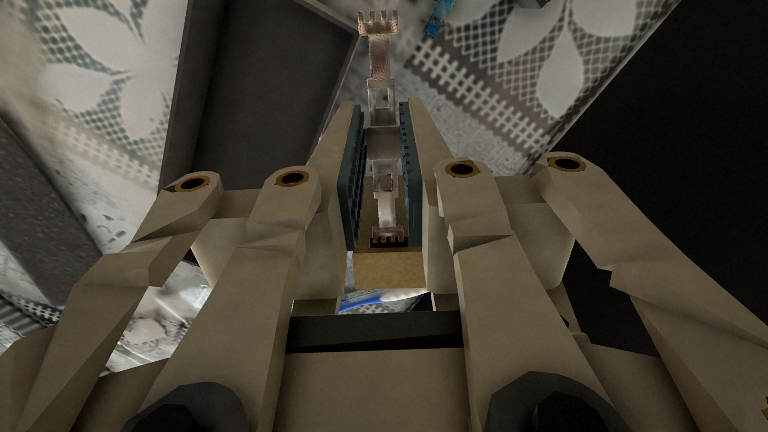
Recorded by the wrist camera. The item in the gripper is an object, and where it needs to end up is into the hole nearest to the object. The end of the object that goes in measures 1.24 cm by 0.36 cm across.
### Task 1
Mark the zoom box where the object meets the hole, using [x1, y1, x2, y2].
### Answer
[330, 160, 450, 280]
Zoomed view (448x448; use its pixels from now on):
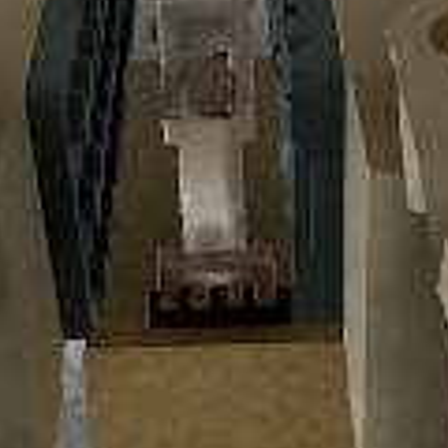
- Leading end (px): (217, 301)
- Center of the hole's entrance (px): (218, 307)
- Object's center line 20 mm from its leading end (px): (209, 134)
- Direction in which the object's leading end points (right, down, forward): [0.04, 0.90, 0.43]
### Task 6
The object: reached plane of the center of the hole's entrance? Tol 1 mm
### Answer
Yes
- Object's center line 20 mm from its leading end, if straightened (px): (212, 143)
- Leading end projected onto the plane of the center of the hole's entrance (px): (217, 308)
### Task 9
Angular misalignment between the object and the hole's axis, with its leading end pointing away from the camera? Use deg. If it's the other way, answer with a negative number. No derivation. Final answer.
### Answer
-6
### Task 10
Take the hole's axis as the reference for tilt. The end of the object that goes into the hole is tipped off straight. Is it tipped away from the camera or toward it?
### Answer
toward
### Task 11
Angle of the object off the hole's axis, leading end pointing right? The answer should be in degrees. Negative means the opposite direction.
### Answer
1
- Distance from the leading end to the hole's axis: 0.2 mm
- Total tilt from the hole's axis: 6°
